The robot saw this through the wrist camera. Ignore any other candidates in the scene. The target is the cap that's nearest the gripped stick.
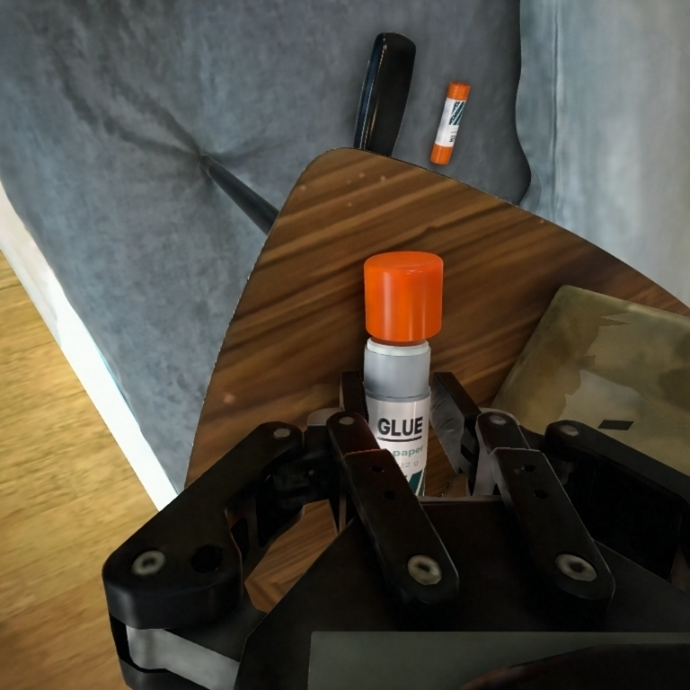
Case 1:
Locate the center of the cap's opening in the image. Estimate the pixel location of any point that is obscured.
(403, 326)

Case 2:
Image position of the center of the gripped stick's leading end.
(397, 338)

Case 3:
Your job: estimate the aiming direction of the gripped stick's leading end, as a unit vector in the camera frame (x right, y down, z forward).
[0.01, -0.97, -0.26]

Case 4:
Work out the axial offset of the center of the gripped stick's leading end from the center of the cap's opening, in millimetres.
4.6 mm

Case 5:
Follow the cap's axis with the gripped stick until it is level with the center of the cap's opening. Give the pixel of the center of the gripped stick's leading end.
(397, 327)

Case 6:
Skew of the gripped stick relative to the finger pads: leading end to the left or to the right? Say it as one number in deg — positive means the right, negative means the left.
-0.6

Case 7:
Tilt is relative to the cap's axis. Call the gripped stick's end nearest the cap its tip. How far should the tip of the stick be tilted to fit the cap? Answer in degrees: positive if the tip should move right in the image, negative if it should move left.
-3.0°

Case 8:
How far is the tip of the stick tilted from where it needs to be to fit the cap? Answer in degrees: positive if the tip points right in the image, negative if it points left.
+3.0°

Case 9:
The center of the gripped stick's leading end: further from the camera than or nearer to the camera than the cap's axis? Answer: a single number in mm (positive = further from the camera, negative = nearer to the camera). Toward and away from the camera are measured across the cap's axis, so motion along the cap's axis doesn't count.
-0.4

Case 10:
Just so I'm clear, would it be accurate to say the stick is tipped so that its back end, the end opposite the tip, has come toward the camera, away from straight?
Yes

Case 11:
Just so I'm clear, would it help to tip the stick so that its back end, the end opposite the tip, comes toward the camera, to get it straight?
No

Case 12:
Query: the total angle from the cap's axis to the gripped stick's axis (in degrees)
9.8°
